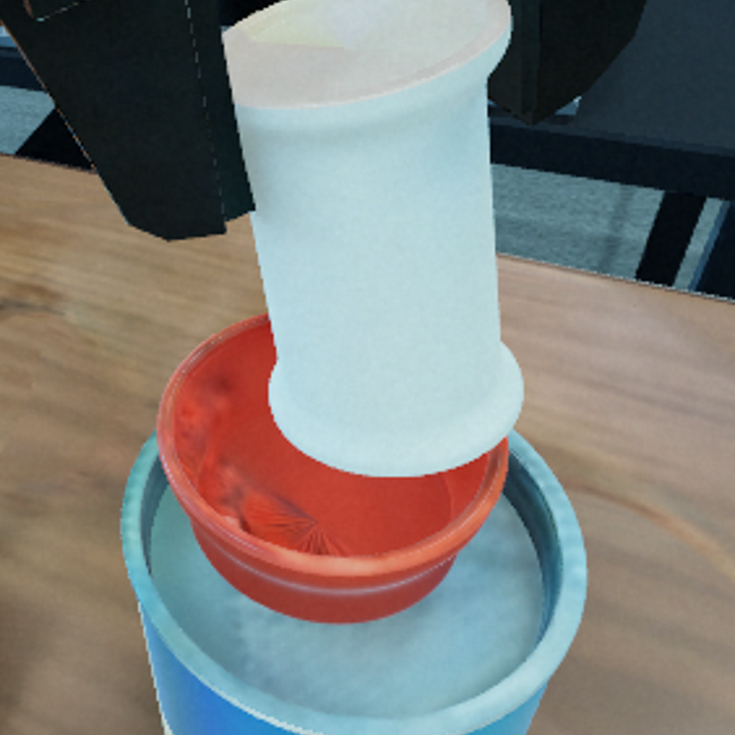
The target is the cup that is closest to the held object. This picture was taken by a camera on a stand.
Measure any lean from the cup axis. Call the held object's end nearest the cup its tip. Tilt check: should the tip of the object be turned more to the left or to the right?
left
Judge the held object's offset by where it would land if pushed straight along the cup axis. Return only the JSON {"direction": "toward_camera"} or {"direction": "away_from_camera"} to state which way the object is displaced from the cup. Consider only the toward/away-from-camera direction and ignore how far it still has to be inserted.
{"direction": "toward_camera"}
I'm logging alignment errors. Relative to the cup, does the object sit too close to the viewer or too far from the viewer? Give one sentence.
It sits too close to the viewer.
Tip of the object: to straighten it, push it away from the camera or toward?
Away
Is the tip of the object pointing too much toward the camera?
Yes
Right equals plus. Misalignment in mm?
8.2 mm
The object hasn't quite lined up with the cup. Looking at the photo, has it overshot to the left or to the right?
It has overshot to the right.
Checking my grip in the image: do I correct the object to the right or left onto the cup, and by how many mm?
Left, 8.2 mm
